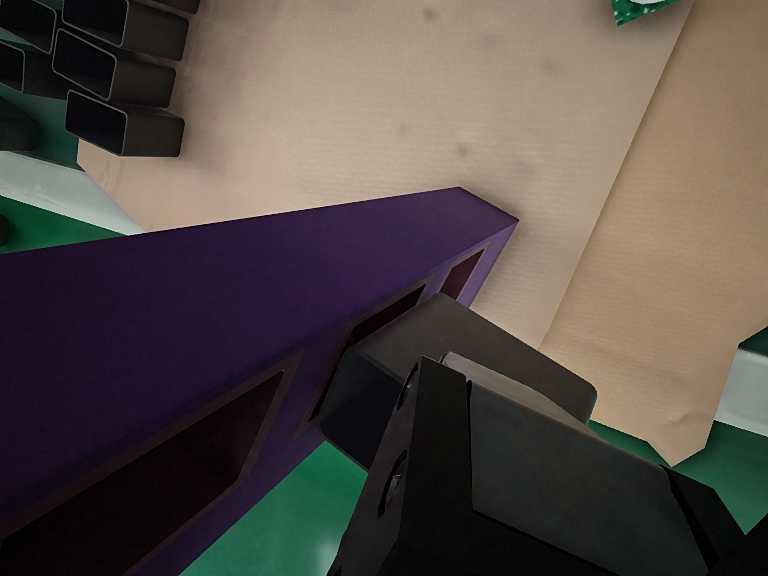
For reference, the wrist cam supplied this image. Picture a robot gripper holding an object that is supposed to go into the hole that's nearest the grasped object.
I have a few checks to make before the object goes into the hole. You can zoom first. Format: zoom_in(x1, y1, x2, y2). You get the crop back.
zoom_in(200, 220, 500, 520)
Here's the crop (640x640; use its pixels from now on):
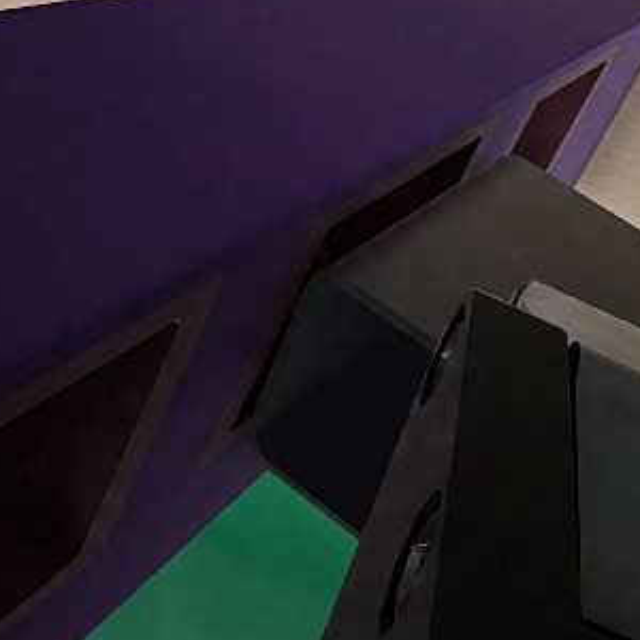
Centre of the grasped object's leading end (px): [383, 280]
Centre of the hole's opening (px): [370, 267]
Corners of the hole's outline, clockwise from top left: [328, 228], [484, 134], [399, 294], [228, 434]
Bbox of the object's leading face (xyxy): [239, 147, 501, 442]
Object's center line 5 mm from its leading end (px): [414, 301]
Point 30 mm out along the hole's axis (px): [561, 395]
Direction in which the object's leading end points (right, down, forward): [-0.80, -0.51, 0.31]
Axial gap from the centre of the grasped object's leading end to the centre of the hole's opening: 3.4 mm
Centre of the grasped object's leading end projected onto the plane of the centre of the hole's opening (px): [361, 266]
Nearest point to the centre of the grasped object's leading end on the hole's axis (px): [391, 281]
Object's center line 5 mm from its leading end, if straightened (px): [415, 301]

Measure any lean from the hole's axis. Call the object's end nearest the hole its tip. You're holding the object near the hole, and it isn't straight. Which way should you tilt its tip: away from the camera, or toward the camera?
toward

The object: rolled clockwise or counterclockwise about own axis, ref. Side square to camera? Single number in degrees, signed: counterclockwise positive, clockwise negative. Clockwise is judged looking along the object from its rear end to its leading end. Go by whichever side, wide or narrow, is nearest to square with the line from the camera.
34

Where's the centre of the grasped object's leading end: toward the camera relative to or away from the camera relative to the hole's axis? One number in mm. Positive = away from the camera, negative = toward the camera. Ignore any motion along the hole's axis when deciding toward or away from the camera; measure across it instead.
-5.0

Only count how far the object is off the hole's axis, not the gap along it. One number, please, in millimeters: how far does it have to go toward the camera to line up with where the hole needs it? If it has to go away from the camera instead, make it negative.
-5.0 mm

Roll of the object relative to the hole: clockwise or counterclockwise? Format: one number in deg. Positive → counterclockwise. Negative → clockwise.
5
